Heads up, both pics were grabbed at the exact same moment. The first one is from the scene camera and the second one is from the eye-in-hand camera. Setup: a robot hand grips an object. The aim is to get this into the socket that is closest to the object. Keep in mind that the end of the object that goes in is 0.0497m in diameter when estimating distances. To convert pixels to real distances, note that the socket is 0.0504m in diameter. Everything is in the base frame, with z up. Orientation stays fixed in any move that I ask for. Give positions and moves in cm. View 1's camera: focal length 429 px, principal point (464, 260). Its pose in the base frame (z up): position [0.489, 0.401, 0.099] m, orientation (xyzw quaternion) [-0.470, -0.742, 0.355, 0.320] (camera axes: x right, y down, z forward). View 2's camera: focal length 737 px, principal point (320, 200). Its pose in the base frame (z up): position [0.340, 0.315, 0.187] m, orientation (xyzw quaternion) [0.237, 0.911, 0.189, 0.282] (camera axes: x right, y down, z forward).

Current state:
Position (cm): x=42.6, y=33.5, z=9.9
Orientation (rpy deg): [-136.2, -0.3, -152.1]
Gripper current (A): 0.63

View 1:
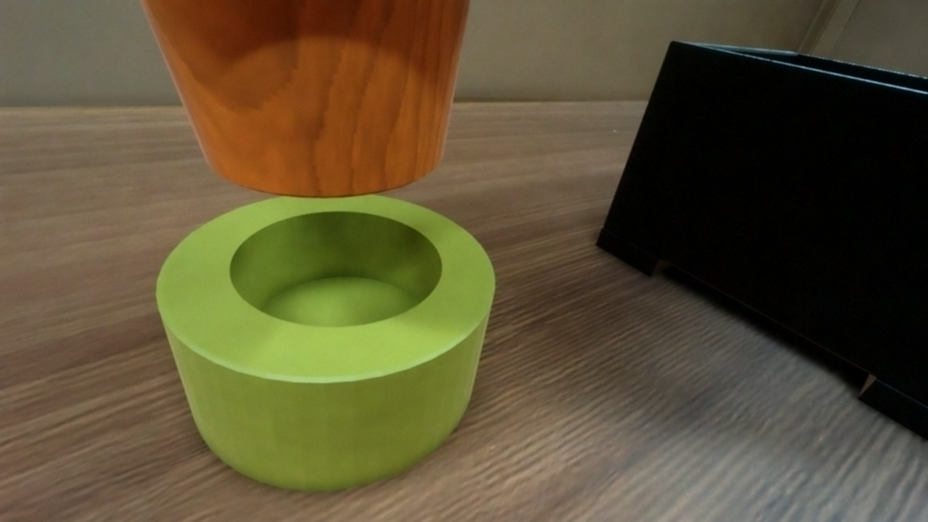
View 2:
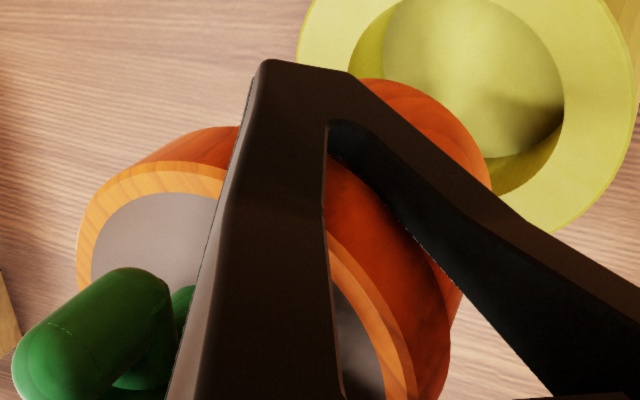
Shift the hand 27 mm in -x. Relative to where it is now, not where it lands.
x=-2.7, y=0.0, z=0.0
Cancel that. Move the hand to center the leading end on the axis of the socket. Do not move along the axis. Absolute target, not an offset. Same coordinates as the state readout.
x=42.0, y=33.3, z=9.9
